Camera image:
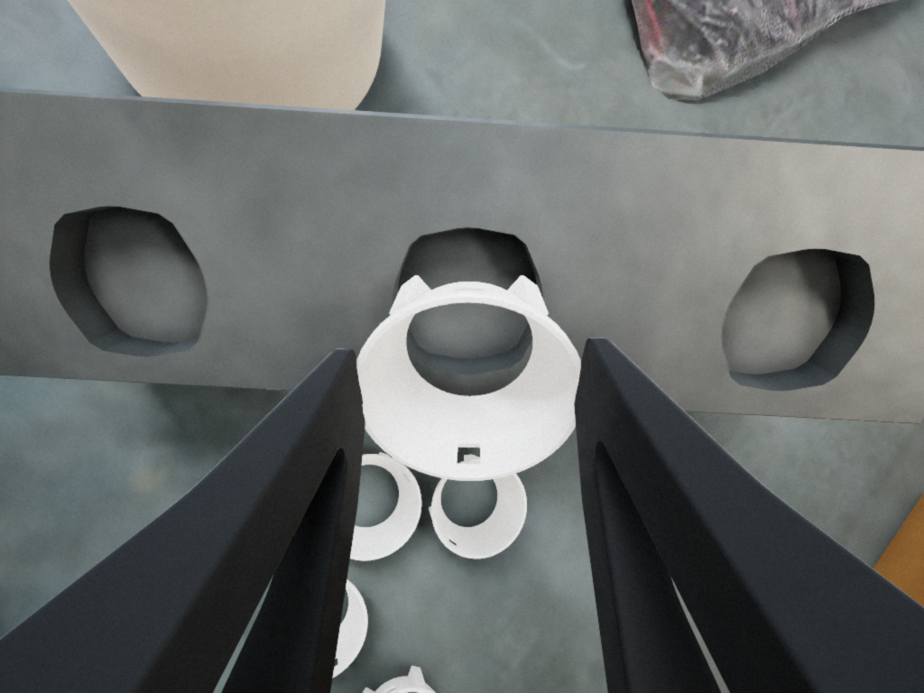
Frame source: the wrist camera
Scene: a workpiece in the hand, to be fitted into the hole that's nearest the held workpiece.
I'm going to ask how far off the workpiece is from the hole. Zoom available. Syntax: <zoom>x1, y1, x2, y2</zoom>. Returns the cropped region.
<zoom>290, 170, 660, 540</zoom>
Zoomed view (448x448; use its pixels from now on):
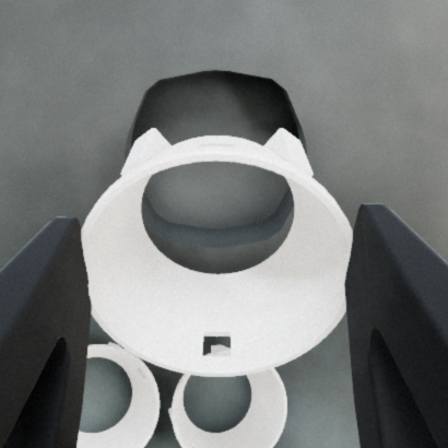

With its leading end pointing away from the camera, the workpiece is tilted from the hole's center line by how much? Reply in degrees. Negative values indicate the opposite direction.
-11

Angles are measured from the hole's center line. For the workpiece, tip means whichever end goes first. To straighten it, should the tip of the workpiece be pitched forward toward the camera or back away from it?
The tip should be pitched back away from the camera.

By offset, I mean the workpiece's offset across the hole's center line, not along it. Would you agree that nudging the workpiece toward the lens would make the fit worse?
No

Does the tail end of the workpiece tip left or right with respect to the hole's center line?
left

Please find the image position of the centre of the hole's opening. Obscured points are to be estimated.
[215, 163]

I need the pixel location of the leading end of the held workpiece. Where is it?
[217, 213]

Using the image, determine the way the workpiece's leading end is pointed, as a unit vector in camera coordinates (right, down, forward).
[0.02, -0.52, 0.85]

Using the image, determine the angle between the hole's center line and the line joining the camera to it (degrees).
15 degrees

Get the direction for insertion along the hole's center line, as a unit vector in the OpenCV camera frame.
[0.00, -0.35, 0.94]

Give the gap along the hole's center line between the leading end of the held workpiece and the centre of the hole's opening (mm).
19 mm

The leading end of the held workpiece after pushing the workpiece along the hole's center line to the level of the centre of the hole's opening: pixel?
[216, 179]

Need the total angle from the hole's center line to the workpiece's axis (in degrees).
11 degrees
